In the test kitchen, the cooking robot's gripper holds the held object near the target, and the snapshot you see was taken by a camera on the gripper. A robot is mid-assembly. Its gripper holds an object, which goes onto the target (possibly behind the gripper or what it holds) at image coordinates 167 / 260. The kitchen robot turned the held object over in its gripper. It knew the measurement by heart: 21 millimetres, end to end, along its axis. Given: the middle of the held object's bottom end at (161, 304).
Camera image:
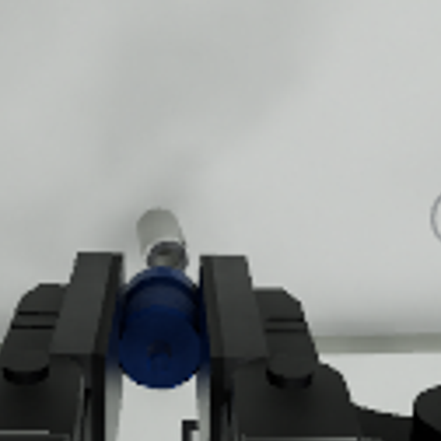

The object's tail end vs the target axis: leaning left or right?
Left
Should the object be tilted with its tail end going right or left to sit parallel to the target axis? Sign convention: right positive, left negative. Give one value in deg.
6
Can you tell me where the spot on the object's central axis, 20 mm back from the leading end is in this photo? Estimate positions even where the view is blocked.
(159, 362)
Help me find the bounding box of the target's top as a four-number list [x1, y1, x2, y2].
[143, 237, 191, 283]
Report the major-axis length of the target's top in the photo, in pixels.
48 px
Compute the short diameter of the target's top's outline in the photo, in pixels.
45 px
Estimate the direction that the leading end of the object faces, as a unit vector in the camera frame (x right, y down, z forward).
[0.01, -0.22, 0.98]
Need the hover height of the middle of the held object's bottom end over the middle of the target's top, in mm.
18.4 mm
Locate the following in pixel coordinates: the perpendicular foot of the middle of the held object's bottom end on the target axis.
(179, 302)
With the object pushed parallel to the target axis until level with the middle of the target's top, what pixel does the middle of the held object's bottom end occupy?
(150, 261)
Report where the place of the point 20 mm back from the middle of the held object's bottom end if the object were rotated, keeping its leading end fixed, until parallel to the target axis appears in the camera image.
(175, 362)
